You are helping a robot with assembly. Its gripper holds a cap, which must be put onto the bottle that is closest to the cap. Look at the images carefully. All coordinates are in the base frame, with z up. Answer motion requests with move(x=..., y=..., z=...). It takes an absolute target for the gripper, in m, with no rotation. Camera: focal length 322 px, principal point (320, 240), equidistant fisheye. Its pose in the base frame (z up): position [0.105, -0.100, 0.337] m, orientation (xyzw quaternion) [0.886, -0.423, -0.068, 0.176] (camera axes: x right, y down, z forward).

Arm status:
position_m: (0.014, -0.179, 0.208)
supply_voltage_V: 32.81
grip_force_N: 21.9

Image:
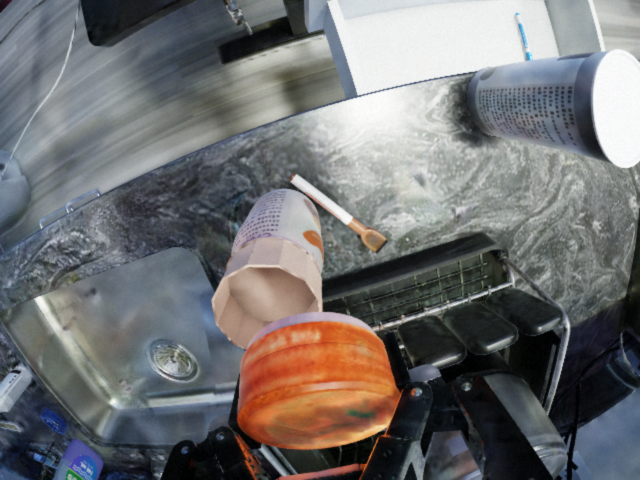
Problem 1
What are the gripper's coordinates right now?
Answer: (0.014, -0.179, 0.208)
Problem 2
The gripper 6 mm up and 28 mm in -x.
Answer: move(x=-0.014, y=-0.179, z=0.214)
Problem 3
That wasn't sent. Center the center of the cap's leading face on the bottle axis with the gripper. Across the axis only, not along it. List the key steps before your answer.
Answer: Now at (0.014, -0.179, 0.208)
Move by (-0.013, 0.023, 0.000)
x: 0.014 - 0.013 = 0.001
y: -0.179 + 0.023 = -0.156
z: 0.208 + 0.000 = 0.208
=> move(x=0.001, y=-0.156, z=0.208)
